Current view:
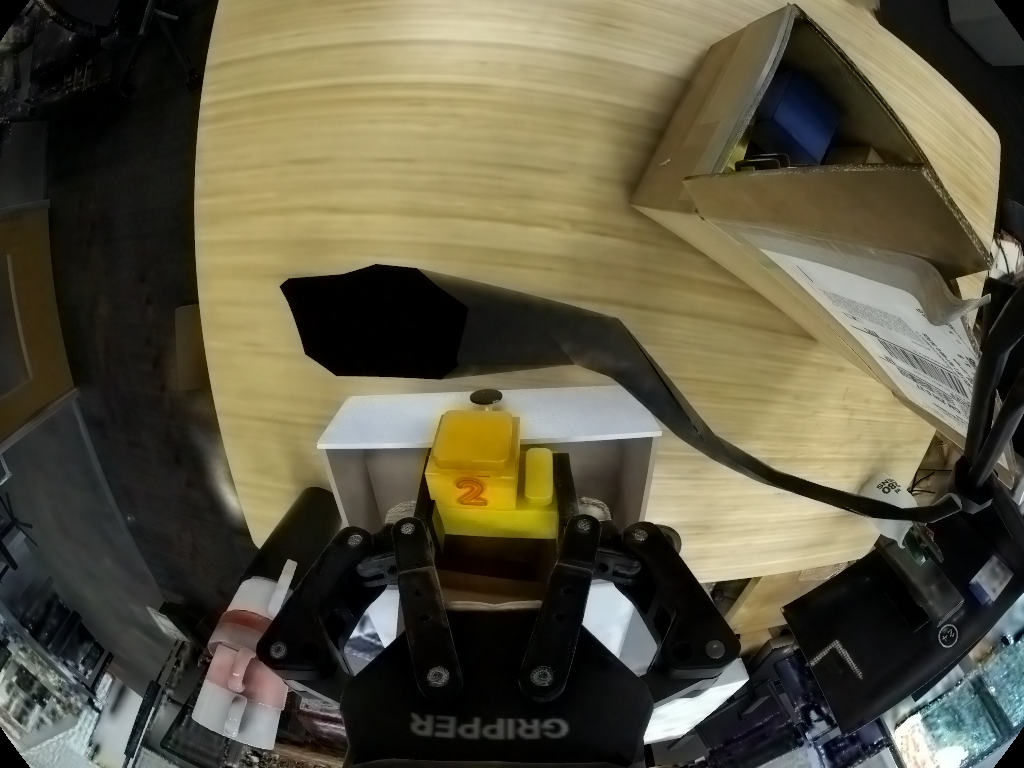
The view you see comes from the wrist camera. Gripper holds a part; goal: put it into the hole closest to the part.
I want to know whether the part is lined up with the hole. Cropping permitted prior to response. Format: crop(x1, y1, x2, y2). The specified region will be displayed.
crop(350, 360, 640, 650)
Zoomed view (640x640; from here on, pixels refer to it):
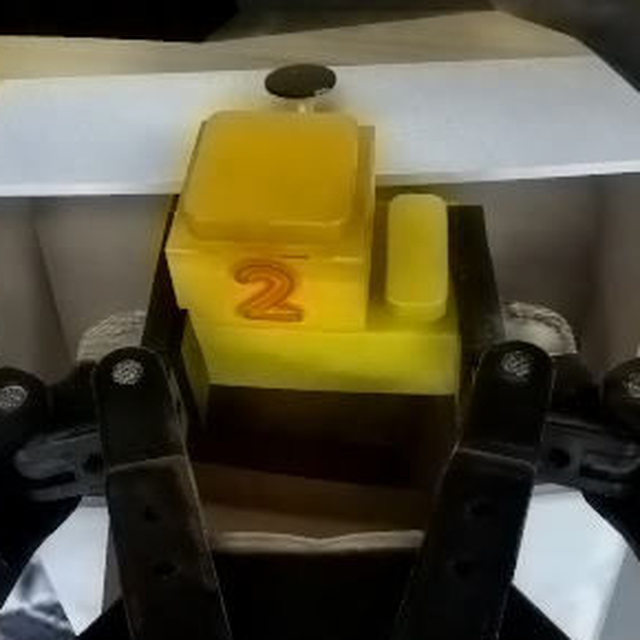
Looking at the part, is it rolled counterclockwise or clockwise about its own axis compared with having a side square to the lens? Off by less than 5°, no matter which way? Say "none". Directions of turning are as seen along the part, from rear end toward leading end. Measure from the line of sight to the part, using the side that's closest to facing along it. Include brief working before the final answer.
Across its leading end, its midline runs from (211, 317) to (454, 327)
Square to the camera, that would run from (209, 329) to (452, 315)
So it's rolled about 7° clockwise
So: clockwise
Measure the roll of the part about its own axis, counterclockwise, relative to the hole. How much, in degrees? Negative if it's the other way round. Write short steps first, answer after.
Across its leading end, its midline runs from (211, 317) to (454, 327)
Matched to the hole, that would run from (209, 325) to (453, 319)
So it's rolled about 4° clockwise
So: -4
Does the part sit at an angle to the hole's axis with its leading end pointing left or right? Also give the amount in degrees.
12° right
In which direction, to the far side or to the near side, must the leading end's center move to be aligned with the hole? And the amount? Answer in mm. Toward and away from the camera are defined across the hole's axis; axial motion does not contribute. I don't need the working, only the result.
9.8 mm to the near side
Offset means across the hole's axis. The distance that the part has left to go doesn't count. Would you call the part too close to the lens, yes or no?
No
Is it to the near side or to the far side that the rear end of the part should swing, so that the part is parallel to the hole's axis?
far side
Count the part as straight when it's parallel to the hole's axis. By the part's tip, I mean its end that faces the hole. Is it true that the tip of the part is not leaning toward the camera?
Yes
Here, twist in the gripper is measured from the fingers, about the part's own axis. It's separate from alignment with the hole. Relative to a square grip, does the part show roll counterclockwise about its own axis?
no
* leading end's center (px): (331, 324)
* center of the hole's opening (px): (318, 413)
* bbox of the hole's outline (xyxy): [182, 336, 450, 492]
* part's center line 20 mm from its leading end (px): (327, 257)
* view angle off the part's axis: 37°
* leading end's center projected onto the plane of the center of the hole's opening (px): (315, 377)
